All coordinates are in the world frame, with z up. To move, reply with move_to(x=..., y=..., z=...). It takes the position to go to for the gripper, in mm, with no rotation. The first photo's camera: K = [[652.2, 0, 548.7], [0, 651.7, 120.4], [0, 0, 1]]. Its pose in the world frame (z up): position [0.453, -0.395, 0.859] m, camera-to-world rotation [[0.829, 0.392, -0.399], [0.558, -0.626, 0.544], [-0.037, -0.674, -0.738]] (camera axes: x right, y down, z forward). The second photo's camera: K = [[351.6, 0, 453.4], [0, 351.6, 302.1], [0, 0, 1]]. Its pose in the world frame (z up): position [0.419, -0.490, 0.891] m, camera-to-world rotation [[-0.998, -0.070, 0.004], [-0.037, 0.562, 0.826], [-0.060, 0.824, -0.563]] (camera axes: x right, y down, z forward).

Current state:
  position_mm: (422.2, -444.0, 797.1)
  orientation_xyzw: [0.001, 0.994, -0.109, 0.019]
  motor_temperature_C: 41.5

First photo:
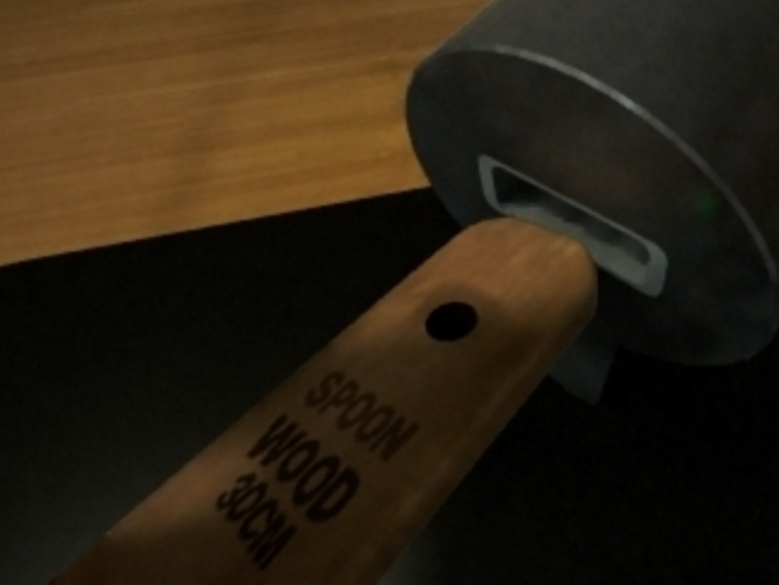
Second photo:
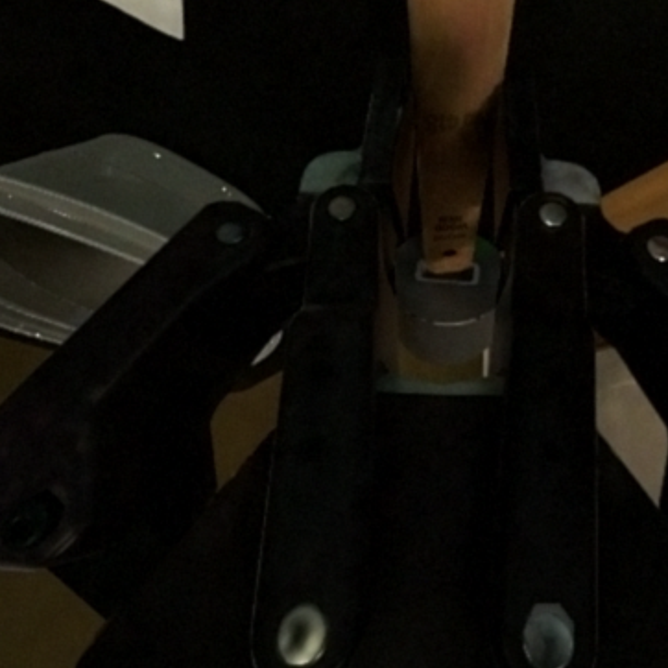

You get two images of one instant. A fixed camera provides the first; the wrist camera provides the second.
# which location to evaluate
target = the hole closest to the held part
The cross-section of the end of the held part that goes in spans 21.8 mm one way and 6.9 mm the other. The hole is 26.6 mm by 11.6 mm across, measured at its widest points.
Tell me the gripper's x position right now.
422.2
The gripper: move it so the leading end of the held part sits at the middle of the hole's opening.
move_to(x=422.2, y=-440.5, z=797.1)
